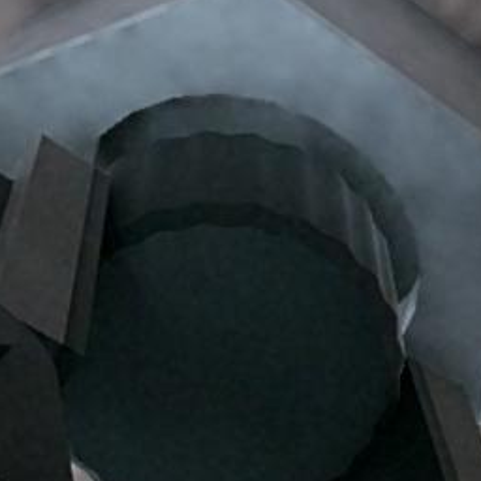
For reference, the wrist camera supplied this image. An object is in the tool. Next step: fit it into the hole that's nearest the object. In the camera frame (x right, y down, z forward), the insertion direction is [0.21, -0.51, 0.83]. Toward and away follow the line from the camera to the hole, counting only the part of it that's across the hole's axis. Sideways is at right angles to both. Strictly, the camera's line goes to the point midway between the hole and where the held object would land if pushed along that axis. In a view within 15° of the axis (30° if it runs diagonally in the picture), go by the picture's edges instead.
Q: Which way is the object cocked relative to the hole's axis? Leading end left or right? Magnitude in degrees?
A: Left, 11°

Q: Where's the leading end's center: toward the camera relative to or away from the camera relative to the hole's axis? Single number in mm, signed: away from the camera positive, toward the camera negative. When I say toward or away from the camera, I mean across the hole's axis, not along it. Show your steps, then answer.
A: Leading end at (219, 290), hole at (237, 258)
Gap along the axis ≈ 6.3 mm
Pushed straight in, it lands at (236, 253)
Its miss has a component of 3.6 px toward the camera
Scale that way ≈ 8.55 px/mm
Offset = 3.6 / 8.55 = 0.4 mm
Final answer: -0.4

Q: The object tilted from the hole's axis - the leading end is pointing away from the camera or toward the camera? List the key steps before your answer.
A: Leading end at (219, 290)
10 mm back along its center line: (218, 346)
If it were straight, that would be at (190, 356)
The difference has a component of 17.3 px toward the camera
At about 9.05 px/mm, that's 17.3 / 9.05 = 1.9 mm
Its back end leans asin(1.9 / 10) = 11° that way, so its leading end points away from the camera
Final answer: Away

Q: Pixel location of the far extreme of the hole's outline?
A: (181, 385)

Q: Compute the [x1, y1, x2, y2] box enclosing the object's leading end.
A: [45, 130, 393, 436]

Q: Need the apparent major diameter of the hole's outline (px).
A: 368 px

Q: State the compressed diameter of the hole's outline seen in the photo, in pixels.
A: 297 px

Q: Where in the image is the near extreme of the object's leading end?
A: (279, 139)

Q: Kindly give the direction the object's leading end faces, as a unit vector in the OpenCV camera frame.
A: [-0.04, -0.42, 0.91]

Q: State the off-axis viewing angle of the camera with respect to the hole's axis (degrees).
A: 36°

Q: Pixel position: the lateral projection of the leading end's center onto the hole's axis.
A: (221, 295)

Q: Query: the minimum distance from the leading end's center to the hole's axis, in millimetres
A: 0.5 mm
